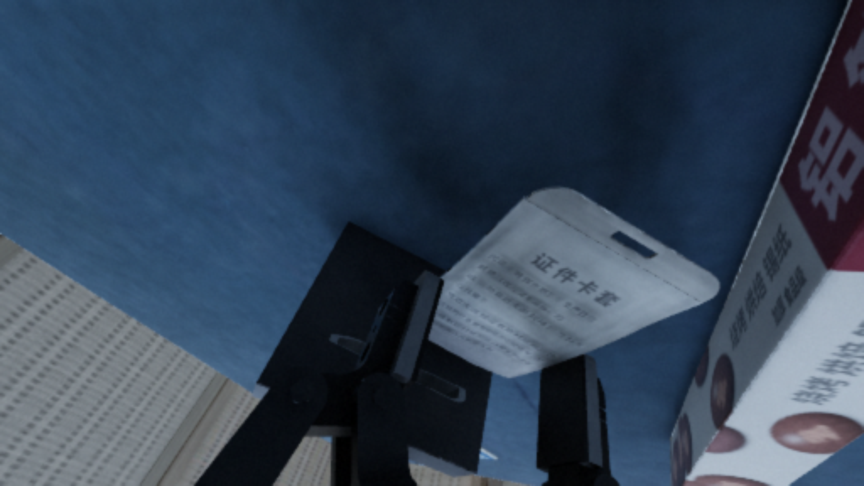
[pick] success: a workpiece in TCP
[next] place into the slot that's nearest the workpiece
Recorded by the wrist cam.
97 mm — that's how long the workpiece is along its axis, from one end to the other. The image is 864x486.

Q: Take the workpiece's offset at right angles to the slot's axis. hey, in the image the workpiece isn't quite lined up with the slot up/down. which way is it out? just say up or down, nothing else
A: up
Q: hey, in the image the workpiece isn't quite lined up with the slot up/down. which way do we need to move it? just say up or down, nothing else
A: down
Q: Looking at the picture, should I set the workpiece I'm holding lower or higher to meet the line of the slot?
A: lower
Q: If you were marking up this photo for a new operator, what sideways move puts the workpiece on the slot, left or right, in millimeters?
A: Left, 17.8 mm
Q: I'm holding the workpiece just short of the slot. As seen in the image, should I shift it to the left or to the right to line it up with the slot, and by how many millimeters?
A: To the left, 17.8 mm
